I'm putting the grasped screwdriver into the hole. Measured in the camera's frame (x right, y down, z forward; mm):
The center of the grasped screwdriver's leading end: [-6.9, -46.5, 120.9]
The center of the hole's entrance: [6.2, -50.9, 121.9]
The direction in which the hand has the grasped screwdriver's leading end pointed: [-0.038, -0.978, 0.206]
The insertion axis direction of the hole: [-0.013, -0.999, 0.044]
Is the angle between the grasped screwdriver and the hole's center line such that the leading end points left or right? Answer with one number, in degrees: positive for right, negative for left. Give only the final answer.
-1
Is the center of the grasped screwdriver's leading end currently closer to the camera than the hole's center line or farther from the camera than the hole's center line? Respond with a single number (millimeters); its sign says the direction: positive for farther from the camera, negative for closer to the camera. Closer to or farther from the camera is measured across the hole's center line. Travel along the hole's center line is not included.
-1
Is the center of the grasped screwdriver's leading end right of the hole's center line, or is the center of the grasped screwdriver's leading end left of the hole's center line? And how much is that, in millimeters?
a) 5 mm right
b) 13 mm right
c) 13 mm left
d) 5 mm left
c
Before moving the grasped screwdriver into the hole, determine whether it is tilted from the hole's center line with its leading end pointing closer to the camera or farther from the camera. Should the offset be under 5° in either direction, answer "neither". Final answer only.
Farther
